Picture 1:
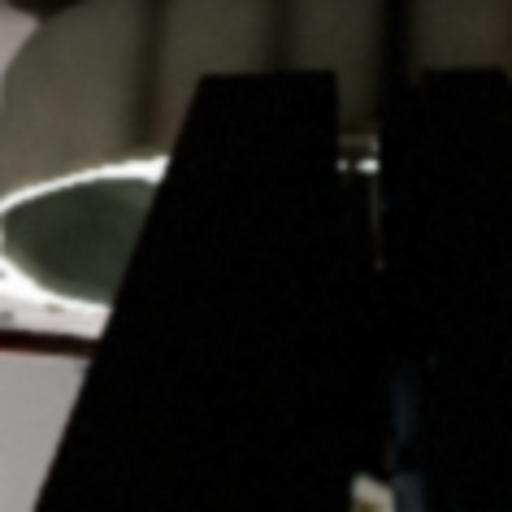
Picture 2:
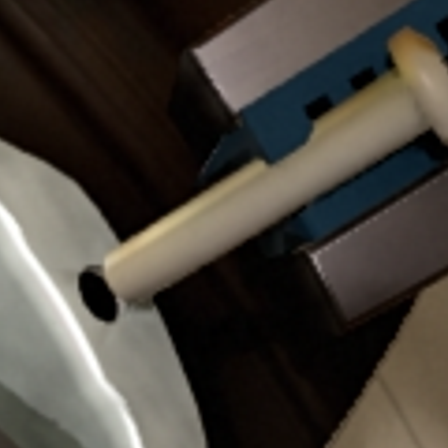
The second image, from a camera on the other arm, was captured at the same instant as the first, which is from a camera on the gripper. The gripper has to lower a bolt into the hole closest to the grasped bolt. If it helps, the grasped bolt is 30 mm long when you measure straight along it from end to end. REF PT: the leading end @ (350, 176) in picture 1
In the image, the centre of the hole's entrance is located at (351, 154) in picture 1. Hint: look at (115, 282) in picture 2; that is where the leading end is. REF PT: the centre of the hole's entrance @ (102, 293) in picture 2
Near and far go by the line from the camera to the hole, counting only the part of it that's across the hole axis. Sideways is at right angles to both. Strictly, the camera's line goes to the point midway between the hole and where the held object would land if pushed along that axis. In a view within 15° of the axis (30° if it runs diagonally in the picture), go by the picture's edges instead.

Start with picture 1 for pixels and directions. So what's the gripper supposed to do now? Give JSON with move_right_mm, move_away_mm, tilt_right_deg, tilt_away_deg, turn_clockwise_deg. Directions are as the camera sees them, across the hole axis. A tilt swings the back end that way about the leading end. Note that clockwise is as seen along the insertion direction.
{"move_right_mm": 0.1, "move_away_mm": 0.0, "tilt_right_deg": -3, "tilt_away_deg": 20, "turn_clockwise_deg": 0}
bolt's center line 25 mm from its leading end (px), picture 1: (359, 455)
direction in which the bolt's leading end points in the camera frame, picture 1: [-0.02, -0.85, 0.53]
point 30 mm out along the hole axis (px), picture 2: (375, 90)
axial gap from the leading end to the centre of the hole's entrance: 2 mm
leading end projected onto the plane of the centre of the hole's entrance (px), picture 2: (102, 292)
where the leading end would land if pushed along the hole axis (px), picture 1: (350, 154)
